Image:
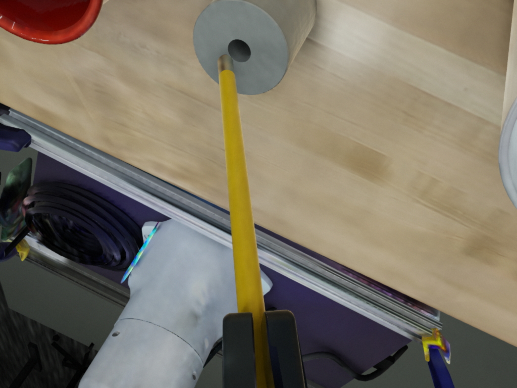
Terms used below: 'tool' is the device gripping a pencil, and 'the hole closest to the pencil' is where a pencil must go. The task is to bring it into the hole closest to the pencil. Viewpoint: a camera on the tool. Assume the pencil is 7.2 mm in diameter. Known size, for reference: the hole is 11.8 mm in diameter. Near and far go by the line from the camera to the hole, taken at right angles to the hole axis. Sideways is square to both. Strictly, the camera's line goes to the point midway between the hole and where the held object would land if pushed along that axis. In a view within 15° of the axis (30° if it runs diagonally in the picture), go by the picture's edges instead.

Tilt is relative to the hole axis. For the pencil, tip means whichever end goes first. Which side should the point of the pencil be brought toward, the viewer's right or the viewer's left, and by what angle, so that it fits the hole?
The viewer's right, 20°
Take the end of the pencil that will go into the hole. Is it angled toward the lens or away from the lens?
Away from the lens
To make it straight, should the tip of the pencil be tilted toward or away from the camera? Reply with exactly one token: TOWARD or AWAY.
TOWARD
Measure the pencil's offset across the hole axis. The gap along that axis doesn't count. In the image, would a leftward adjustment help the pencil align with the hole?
No
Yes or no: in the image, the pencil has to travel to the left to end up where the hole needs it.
No
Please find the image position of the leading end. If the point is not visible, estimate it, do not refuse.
(225, 59)
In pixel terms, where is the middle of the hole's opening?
(239, 51)
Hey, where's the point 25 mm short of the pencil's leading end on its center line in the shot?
(228, 89)
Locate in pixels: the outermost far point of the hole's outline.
(233, 59)
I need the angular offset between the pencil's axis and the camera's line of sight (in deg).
29
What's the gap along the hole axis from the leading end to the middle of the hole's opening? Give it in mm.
13.2 mm
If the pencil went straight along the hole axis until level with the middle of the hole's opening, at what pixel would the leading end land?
(235, 46)
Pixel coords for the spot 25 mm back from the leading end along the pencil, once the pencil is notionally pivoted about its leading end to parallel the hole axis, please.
(202, 88)
